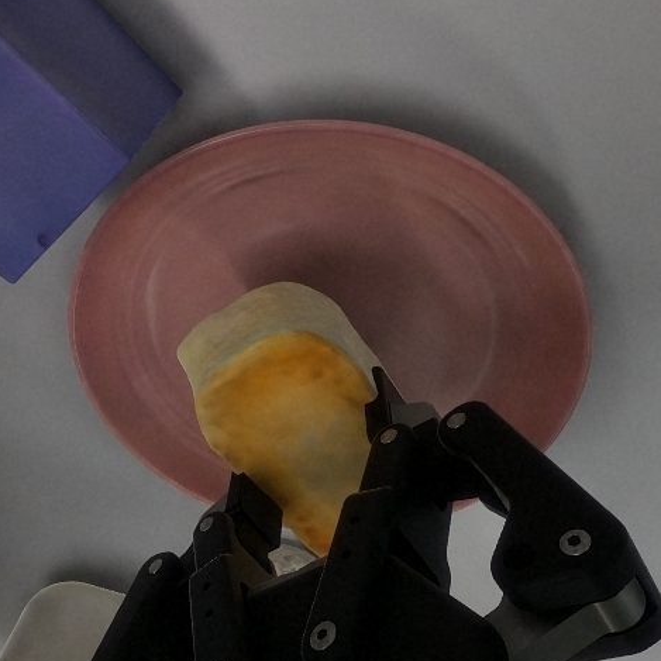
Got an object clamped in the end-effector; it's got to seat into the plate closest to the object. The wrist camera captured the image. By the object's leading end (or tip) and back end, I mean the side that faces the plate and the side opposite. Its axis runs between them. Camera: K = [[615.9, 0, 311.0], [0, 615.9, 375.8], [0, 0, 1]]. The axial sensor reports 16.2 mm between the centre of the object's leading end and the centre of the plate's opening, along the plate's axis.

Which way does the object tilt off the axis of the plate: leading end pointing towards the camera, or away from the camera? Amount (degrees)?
away, 6°
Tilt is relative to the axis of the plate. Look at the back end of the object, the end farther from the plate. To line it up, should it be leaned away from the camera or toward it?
Away
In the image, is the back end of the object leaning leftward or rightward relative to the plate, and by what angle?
Rightward, 8°
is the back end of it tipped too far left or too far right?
right
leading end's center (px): (319, 408)
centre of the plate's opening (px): (323, 381)
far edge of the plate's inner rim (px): (309, 528)
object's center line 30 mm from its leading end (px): (326, 464)
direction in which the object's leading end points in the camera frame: [-0.07, -0.57, 0.82]
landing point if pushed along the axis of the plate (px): (322, 379)
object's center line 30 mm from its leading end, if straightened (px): (314, 470)
